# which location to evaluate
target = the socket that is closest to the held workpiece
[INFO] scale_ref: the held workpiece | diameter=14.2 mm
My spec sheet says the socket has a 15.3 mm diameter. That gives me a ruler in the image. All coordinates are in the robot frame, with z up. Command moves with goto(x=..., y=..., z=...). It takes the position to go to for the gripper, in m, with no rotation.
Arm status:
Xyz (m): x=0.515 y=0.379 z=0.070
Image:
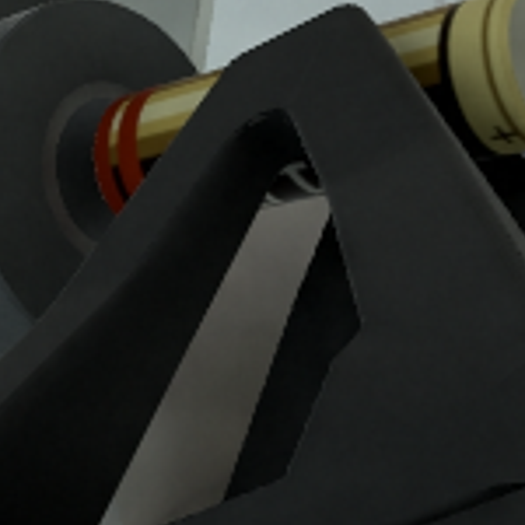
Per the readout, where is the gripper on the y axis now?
0.379
